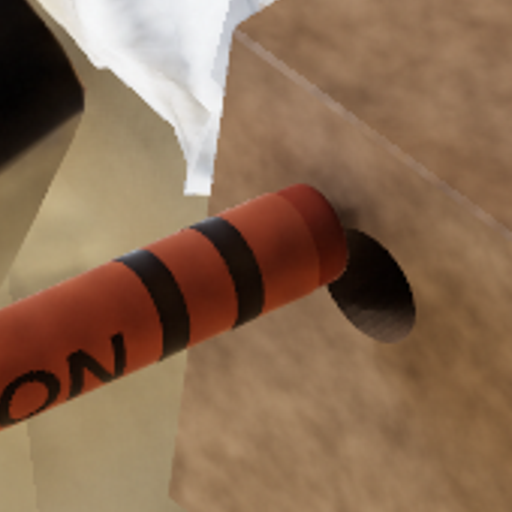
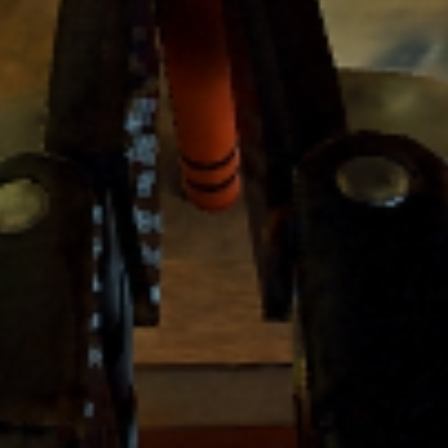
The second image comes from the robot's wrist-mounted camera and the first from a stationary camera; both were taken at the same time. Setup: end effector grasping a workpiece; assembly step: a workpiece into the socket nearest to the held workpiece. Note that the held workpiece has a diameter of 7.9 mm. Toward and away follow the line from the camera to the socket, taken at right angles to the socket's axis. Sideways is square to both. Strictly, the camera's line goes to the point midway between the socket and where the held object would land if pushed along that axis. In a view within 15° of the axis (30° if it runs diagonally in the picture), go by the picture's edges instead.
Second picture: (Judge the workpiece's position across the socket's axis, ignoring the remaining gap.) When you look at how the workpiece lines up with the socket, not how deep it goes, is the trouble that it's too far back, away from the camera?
No
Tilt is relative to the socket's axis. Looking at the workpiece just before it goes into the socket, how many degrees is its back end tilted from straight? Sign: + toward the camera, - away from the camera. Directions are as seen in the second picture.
+5°
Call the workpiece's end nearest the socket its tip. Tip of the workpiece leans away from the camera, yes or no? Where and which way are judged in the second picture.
Yes
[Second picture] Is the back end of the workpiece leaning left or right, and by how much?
Right, 9°
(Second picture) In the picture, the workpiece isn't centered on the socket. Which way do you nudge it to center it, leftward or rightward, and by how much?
Leftward, 1 mm
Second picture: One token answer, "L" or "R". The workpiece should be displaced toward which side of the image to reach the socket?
L
